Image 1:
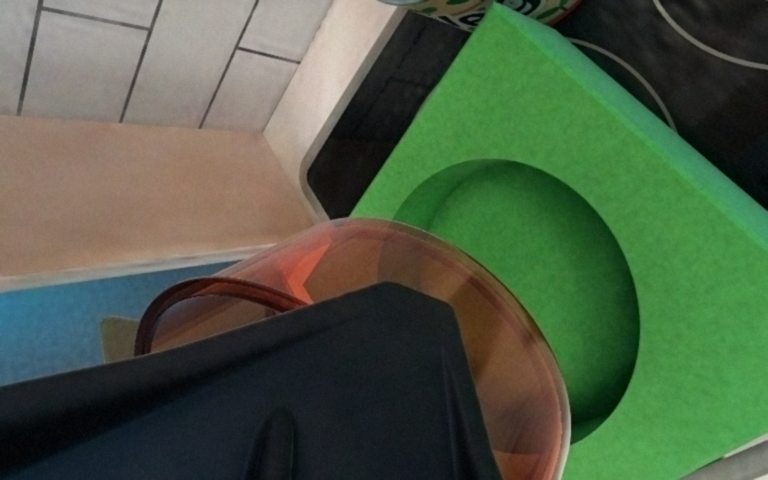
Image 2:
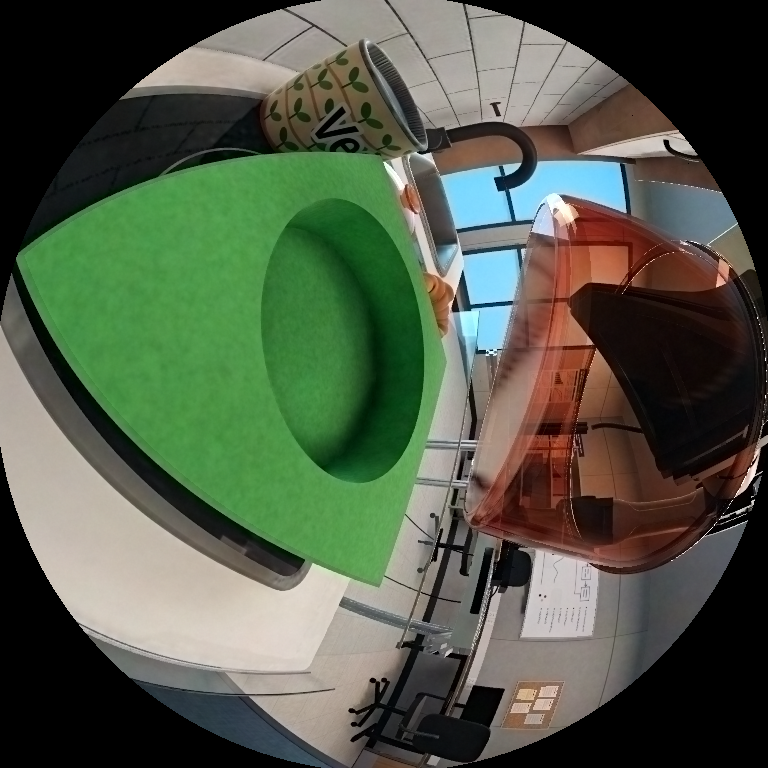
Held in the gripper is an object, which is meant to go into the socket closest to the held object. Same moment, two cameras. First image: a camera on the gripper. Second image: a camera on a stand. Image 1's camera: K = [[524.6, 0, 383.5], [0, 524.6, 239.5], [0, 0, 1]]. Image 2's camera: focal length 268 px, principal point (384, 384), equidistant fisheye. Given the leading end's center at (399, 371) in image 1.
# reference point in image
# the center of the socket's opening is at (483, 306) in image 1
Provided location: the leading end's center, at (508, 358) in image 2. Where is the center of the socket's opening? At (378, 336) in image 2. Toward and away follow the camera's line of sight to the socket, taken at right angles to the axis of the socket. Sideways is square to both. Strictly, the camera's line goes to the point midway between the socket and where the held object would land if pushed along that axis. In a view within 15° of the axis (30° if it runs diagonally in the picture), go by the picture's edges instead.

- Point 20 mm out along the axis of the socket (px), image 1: (441, 321)
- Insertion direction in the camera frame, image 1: [0.68, -0.09, 0.73]
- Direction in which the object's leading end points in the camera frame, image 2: [-0.91, -0.27, 0.32]
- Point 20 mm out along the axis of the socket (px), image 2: (445, 328)
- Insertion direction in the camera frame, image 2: [-0.89, 0.03, 0.46]
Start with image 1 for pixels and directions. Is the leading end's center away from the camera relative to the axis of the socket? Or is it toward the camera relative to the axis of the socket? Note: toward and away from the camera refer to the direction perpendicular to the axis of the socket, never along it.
Away
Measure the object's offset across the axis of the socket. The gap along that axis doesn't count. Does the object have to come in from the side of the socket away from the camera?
Yes
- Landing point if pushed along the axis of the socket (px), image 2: (377, 366)
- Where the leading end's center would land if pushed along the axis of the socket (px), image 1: (482, 337)
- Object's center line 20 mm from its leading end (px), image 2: (580, 381)
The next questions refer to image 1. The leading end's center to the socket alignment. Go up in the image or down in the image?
Up
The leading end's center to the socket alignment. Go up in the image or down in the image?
Up
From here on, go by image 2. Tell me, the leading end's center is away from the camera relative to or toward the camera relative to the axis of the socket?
Toward
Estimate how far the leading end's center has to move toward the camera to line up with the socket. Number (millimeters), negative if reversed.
-2
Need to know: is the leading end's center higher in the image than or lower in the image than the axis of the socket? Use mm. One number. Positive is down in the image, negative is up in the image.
9
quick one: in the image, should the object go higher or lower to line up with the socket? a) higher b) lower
a
